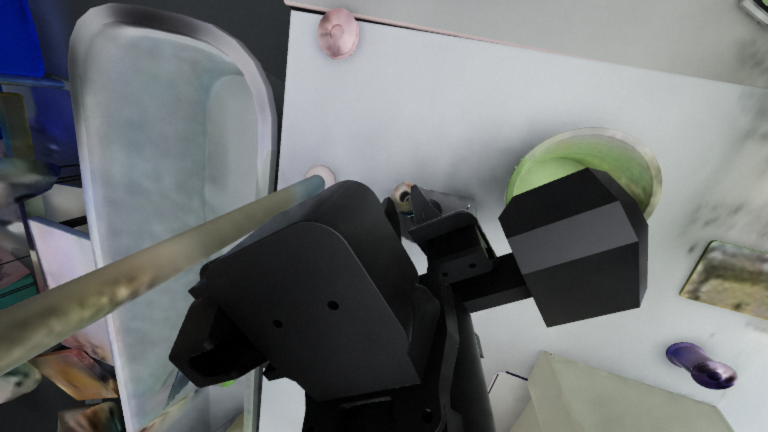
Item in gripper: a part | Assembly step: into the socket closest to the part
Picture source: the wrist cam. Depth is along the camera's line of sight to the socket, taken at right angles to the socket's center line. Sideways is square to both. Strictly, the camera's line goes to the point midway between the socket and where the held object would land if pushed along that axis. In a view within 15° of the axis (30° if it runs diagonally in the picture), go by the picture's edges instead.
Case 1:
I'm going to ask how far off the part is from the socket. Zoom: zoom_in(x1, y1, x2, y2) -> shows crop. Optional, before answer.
zoom_in(360, 150, 470, 260)
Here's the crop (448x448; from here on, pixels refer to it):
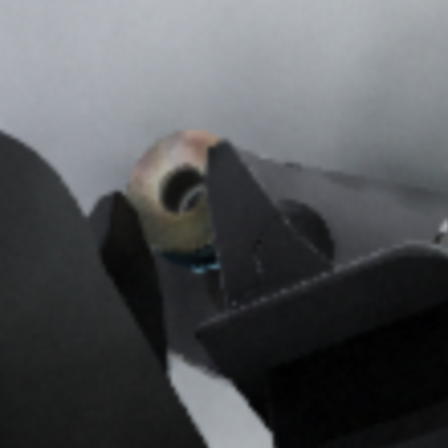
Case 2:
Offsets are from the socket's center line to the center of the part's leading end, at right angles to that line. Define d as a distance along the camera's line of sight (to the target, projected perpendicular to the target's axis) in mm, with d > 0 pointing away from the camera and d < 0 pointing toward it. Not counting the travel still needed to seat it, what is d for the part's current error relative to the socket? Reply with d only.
15.0
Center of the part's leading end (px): (205, 211)
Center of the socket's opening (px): (267, 261)
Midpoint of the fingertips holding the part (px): (173, 191)
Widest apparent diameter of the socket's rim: 140 px
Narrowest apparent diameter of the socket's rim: 115 px
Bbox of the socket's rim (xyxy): [205, 198, 332, 327]
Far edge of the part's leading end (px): (166, 178)
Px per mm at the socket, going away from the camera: 4.8
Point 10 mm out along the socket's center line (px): (242, 240)
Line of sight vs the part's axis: 32°
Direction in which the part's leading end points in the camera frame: [0.52, 0.24, 0.82]
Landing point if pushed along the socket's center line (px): (214, 218)
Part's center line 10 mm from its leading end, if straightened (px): (179, 189)
